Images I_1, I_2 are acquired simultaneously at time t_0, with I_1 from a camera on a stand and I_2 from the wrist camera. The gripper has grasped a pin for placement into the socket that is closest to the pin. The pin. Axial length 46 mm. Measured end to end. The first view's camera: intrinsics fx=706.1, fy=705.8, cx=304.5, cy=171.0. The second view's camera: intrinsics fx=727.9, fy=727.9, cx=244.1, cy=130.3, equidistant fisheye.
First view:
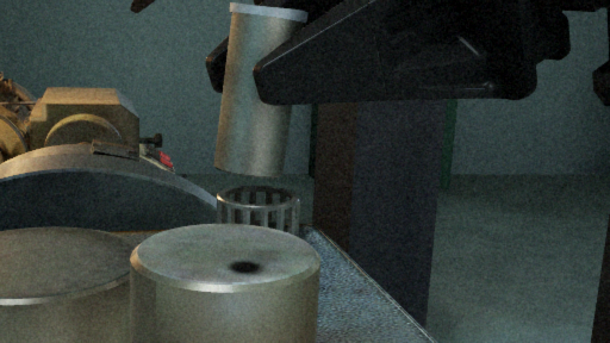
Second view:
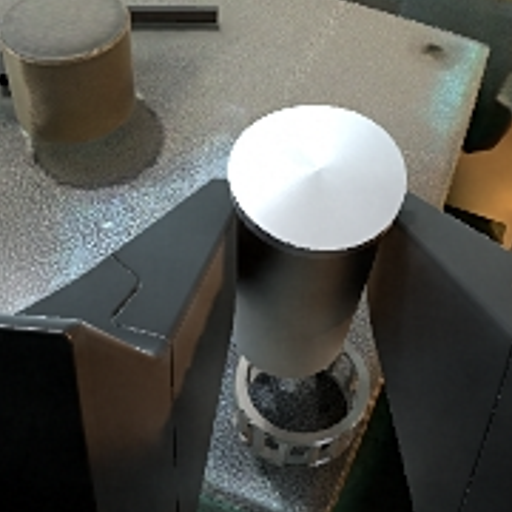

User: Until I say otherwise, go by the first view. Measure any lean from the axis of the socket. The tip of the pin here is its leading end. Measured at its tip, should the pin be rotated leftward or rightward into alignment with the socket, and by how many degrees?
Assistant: Rightward, 5°
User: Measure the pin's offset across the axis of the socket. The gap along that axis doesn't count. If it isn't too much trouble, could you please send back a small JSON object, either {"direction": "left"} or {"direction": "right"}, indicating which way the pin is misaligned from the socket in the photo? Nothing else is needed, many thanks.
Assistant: {"direction": "left"}
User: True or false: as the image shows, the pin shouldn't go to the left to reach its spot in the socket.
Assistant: True
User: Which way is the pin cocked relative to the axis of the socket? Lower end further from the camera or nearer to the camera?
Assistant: nearer
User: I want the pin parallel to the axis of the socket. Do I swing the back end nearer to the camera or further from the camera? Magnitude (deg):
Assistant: nearer, 3 deg
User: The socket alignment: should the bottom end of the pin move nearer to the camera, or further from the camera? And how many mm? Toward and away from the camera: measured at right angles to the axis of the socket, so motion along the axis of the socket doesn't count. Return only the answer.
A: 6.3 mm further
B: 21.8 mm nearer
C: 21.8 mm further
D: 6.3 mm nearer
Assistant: A
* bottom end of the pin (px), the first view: (248, 171)
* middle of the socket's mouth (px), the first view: (258, 195)
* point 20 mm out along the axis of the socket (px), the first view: (261, 128)
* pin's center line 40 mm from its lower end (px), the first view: (266, 29)
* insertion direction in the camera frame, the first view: [-0.05, 0.98, 0.22]
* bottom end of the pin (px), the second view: (289, 326)
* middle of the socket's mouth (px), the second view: (303, 381)
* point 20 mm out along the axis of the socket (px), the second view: (316, 325)
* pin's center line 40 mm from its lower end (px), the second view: (313, 196)
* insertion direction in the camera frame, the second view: [-0.04, 0.71, 0.70]
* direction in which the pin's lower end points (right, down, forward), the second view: [-0.03, 0.64, 0.77]
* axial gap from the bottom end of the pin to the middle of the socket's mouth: 8.7 mm
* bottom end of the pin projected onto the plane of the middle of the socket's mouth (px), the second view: (284, 350)
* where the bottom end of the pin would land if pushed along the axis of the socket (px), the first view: (247, 200)
